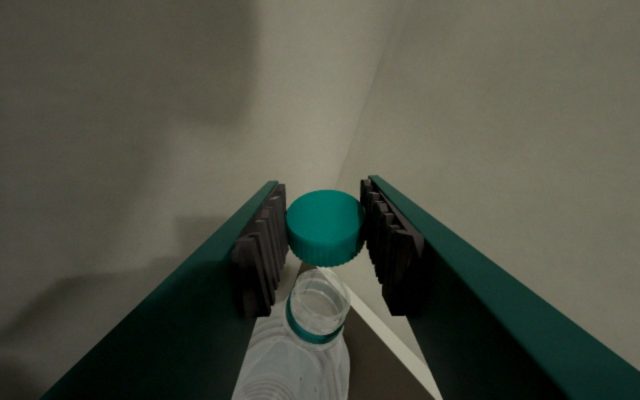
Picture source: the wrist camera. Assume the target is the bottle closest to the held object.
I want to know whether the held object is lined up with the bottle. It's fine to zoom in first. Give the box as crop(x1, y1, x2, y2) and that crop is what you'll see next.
crop(220, 160, 420, 360)
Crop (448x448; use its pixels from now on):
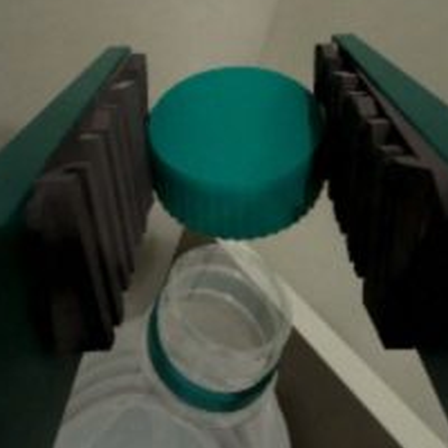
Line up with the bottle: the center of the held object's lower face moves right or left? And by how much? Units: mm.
right, 8.4 mm
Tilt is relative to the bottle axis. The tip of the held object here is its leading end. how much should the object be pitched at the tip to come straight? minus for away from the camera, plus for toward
+20°
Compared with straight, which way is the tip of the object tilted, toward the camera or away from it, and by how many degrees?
Away from the camera, 20°
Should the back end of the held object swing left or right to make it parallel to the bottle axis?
right
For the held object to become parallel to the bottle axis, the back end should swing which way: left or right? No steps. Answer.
right
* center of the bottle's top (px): (232, 292)
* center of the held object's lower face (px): (237, 164)
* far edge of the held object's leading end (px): (256, 109)
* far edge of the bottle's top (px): (246, 248)
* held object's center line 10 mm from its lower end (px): (235, 124)
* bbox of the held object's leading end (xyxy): [152, 108, 325, 241]
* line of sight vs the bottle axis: 44°
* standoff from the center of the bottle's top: 30.4 mm
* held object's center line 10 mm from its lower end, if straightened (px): (255, 118)
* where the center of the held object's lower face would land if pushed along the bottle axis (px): (194, 278)
